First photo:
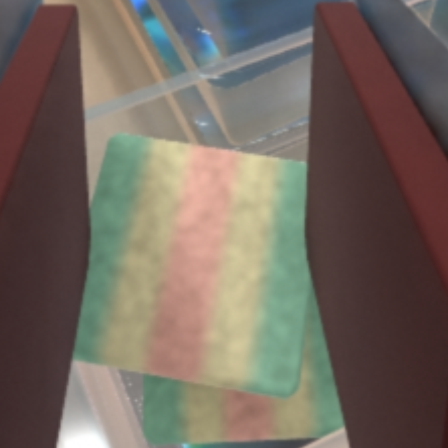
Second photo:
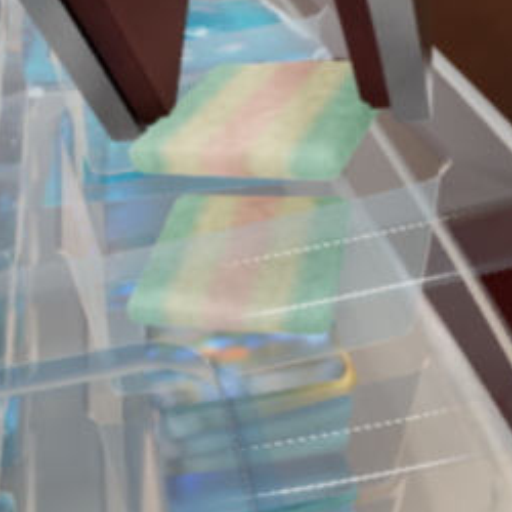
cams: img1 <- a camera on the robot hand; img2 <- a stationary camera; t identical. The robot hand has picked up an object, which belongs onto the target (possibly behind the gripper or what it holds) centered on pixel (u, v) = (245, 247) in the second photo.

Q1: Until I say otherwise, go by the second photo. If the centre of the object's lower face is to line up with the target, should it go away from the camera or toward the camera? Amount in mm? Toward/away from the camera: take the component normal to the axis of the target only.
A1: away, 1.0 mm
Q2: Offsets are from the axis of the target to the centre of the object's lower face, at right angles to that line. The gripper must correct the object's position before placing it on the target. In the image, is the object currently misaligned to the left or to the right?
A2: To the right
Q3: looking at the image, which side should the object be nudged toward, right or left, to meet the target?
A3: left
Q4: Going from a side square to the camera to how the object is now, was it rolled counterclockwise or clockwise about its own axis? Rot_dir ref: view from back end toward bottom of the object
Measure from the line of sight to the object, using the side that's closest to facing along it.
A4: clockwise
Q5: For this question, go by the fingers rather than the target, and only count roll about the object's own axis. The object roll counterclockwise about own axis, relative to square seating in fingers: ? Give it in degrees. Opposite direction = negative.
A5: -11
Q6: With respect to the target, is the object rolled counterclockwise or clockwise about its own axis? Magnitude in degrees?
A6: clockwise, 12°
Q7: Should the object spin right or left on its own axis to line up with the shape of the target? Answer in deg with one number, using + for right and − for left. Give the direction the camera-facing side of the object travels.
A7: 12
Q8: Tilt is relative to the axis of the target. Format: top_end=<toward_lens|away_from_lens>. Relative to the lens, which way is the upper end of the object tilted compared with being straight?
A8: top_end=away_from_lens
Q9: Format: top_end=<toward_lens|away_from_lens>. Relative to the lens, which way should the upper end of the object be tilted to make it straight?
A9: top_end=toward_lens
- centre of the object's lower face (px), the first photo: (196, 262)
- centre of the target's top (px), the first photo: (243, 325)
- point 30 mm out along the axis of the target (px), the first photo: (231, 167)
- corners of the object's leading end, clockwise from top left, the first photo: (112, 143), (321, 177), (295, 403), (53, 358)
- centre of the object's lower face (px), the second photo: (271, 128)
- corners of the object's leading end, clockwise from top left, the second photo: (129, 175), (220, 87), (398, 84), (337, 184)
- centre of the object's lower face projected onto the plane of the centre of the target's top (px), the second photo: (280, 249)
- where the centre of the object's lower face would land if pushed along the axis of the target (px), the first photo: (205, 325)
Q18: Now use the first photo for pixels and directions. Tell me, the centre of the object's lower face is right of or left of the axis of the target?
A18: left
